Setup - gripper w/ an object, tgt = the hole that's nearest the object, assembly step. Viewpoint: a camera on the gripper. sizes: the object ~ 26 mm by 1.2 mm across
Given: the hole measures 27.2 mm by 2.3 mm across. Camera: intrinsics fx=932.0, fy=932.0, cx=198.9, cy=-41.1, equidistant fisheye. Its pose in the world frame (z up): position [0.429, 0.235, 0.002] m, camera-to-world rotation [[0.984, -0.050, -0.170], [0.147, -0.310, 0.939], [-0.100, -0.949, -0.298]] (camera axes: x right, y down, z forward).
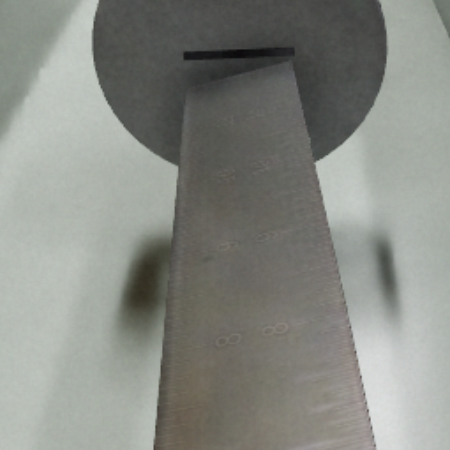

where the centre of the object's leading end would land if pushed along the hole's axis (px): (240, 61)
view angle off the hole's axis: 24°
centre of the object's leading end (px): (238, 76)
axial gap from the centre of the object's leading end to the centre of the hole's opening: 8.7 mm
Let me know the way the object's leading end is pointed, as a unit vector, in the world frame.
[-0.14, 0.99, -0.07]
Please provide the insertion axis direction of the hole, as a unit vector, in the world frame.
[-0.06, 1.00, 0.00]
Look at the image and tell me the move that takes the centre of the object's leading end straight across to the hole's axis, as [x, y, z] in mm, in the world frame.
[-0.3, 0.0, 2.1]
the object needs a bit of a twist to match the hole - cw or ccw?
cw
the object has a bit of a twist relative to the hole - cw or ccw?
ccw
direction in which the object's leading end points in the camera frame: [0.02, -0.23, 0.97]
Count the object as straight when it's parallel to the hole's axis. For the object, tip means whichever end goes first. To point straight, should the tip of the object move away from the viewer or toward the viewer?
toward
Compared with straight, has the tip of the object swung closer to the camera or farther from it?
farther
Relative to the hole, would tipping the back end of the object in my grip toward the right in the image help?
No
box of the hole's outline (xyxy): [182, 46, 294, 60]
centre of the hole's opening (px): (238, 53)
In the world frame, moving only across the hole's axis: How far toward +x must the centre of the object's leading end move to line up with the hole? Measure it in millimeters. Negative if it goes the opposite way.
-0.3
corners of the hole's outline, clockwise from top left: (182, 51), (294, 46), (294, 55), (183, 60)
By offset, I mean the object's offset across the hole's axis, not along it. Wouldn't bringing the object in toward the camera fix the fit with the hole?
Yes
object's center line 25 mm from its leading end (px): (241, 117)
